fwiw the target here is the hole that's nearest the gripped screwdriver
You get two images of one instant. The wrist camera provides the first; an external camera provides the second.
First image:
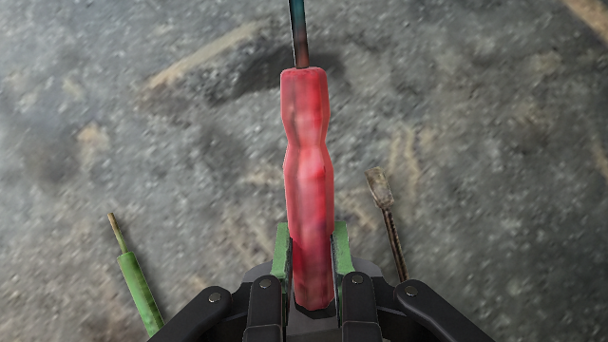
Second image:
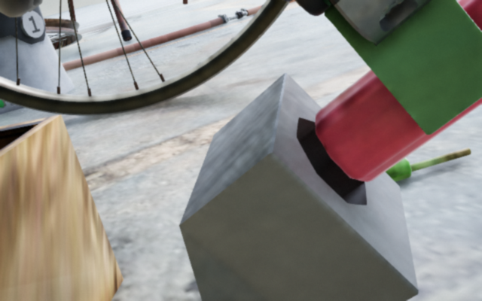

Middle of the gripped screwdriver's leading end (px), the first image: (314, 295)
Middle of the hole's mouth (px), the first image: (318, 297)
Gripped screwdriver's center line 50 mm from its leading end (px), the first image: (310, 222)
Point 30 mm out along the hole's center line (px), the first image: (319, 256)
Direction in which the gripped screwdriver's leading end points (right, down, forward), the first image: [0.06, 0.91, 0.41]
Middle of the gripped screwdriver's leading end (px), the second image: (336, 151)
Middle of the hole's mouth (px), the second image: (332, 160)
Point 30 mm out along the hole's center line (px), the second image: (423, 93)
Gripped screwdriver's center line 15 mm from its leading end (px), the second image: (380, 119)
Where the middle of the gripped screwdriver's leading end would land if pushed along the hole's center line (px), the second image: (331, 155)
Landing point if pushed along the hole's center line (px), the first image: (314, 298)

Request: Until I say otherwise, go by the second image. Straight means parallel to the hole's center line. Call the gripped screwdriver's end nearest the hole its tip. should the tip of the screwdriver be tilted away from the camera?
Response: yes

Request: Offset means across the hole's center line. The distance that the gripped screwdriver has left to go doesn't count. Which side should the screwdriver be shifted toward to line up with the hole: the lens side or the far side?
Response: the lens side

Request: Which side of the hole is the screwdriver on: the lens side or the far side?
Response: the far side

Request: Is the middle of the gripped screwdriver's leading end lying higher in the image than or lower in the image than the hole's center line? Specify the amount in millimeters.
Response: Higher, 1.3 mm

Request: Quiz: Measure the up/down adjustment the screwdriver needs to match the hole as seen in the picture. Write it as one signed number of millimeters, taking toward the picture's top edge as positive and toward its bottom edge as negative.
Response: -1.3 mm
